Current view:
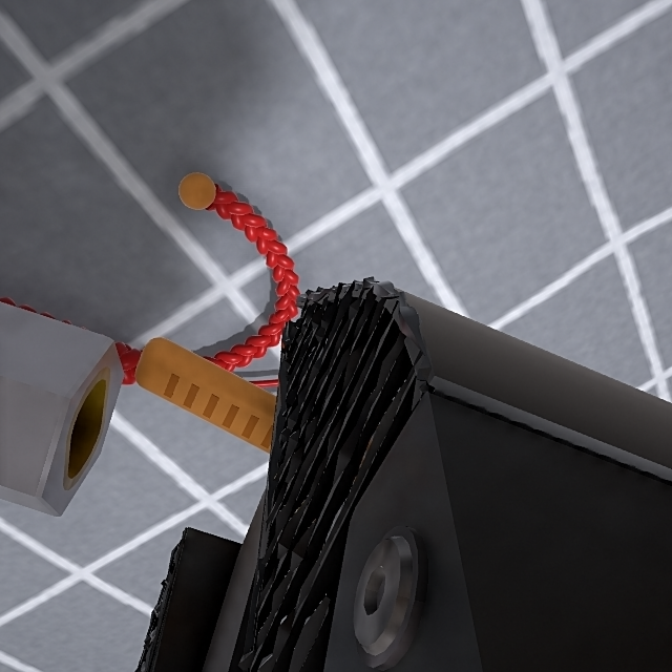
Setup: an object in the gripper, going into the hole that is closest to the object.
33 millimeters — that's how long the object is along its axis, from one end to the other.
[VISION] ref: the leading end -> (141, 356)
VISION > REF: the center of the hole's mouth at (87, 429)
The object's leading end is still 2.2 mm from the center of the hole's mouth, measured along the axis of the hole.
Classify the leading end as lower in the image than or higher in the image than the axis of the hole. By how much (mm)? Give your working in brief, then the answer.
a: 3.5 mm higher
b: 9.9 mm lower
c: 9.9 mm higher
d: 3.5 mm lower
Leading end at (141, 356), hole at (87, 429)
Gap along the axis ≈ 2.2 mm
Pushed straight in, it lands at (123, 350)
Its miss has a component of 86.1 px up in the image
Scale that way ≈ 8.71 px/mm
Offset = 86.1 / 8.71 = 9.9 mm
So: c
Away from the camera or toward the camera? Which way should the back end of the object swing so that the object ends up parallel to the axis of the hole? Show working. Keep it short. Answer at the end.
If it were straight, the object would be seen about 77° from end-on
It's seen about 80° from end-on
Its back end leans 80 - 77 = 3° away from the camera, so its leading end points toward the camera
So: Toward
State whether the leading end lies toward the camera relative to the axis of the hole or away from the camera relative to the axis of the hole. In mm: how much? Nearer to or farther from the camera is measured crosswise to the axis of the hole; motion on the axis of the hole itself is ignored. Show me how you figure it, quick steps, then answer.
Leading end at (141, 356), hole at (87, 429)
Gap along the axis ≈ 2.2 mm
Pushed straight in, it lands at (123, 350)
Its miss has a component of 6.9 px away from the camera
Scale that way ≈ 2.17 px/mm
Offset = 6.9 / 2.17 = 3.2 mm
So: Away, 3.2 mm
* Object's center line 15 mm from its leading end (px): (252, 414)
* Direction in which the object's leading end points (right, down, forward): [-0.88, -0.47, -0.04]
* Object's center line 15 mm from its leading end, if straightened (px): (260, 395)
